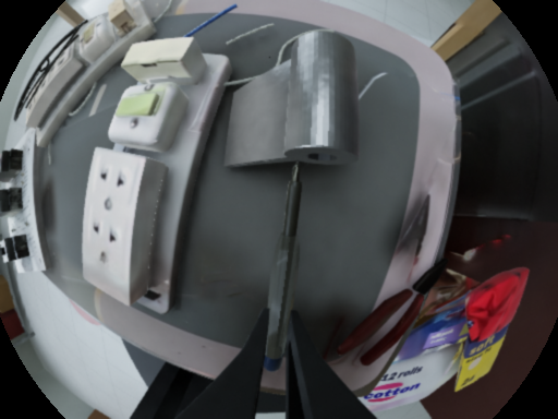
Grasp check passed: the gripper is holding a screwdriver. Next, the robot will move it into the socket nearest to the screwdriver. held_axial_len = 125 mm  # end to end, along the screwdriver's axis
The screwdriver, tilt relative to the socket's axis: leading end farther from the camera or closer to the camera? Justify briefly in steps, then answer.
If it were straight, the screwdriver would be seen about 79° from end-on
It's seen about 90° from end-on
Its rear end leans 90 - 79 = 11° farther from the camera, so its leading end points closer to the camera
=> closer
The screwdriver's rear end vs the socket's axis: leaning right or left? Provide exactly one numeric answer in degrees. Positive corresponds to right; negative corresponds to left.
-3
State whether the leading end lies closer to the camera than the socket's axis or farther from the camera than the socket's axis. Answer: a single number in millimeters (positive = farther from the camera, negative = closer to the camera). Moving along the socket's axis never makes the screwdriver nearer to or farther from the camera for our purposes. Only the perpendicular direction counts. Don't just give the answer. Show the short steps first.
Leading end at (297, 160), socket at (321, 157)
Gap along the axis ≈ 3.7 mm
Pushed straight in, it lands at (298, 151)
Its miss has a component of 3.9 px closer to the camera
Scale that way ≈ 0.56 px/mm
Offset = 3.9 / 0.56 = 7.0 mm
=> -7.0
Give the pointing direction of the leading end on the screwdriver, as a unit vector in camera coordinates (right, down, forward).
[0.10, -0.97, -0.24]
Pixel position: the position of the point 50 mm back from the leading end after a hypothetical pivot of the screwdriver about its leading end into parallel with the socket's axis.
(287, 285)
